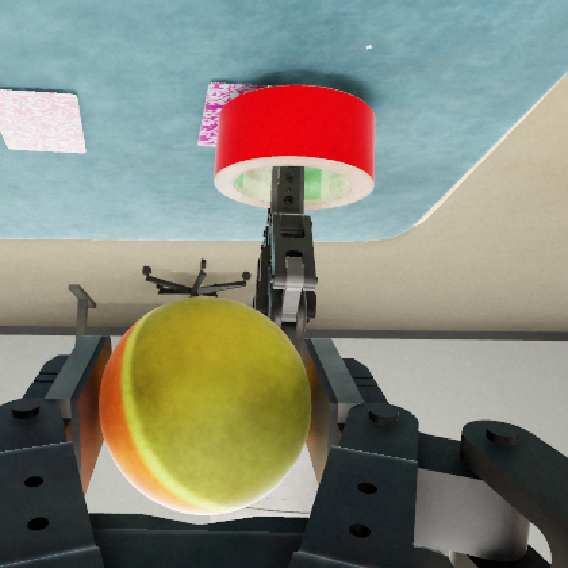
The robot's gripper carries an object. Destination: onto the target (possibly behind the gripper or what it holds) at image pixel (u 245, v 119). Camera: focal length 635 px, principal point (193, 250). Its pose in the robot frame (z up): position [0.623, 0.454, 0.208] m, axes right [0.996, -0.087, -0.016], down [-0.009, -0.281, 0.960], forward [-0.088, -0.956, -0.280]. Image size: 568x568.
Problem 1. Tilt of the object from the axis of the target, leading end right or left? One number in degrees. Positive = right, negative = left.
4
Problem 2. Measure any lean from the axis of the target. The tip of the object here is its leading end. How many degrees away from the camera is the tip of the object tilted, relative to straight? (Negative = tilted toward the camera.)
-3°
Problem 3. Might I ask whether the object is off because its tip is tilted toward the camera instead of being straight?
Yes
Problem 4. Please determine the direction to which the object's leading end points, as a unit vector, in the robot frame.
[0.07, 0.05, -1.00]
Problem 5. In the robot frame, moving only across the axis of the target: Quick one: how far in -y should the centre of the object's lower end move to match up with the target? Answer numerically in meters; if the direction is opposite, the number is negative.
0.009
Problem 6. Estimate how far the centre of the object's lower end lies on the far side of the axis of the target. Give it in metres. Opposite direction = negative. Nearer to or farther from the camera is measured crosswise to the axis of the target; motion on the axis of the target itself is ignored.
-0.008
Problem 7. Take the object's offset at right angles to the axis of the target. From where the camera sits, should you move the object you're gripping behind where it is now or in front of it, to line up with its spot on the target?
Behind
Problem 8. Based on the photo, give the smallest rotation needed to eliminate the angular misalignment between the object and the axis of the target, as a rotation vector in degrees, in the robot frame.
[-3, 4, 0]
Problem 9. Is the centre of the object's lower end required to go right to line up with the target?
no
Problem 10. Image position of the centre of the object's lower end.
(295, 121)
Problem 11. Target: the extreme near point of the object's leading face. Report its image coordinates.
(297, 84)
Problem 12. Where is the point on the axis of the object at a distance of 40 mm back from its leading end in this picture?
(292, 179)
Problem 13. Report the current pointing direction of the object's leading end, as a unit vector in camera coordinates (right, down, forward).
[0.08, -0.97, 0.23]
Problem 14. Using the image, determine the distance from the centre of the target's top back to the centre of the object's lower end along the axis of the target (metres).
0.007 m
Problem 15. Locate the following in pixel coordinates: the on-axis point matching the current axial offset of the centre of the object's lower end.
(245, 129)
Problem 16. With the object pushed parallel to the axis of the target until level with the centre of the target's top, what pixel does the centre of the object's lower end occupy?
(294, 111)
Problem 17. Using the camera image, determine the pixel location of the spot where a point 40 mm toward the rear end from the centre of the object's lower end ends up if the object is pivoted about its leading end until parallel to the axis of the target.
(297, 178)
